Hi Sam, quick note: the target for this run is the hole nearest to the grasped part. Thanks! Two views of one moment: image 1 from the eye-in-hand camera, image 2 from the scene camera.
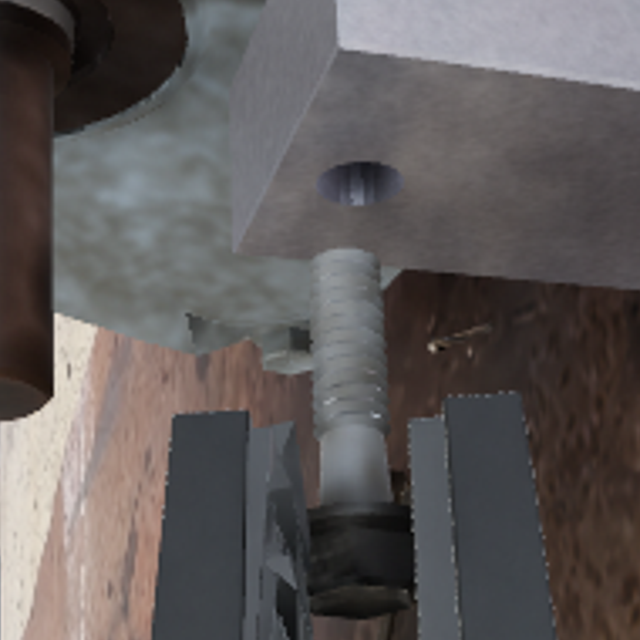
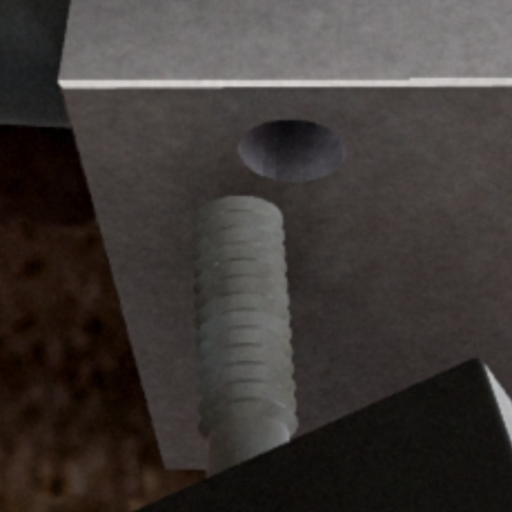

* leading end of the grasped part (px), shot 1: [344, 268]
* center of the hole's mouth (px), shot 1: [359, 184]
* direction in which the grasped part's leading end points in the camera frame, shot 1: [-0.01, -0.85, 0.53]
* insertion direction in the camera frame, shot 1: [-0.02, -0.90, 0.43]
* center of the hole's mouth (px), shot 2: [292, 151]
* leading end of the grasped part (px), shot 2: [237, 222]
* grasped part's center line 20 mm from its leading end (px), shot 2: [248, 435]
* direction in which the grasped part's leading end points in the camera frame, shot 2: [-0.08, -0.75, 0.66]
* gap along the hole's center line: 7.9 mm
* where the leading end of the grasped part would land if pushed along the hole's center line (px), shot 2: [242, 146]
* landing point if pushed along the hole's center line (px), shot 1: [341, 202]
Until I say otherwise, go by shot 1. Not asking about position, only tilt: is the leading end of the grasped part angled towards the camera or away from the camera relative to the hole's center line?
away
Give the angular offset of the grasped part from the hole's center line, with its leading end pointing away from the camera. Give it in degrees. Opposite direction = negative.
6
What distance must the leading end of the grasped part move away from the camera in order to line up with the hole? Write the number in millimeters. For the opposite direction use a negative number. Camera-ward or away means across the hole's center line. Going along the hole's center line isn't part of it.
-3.9
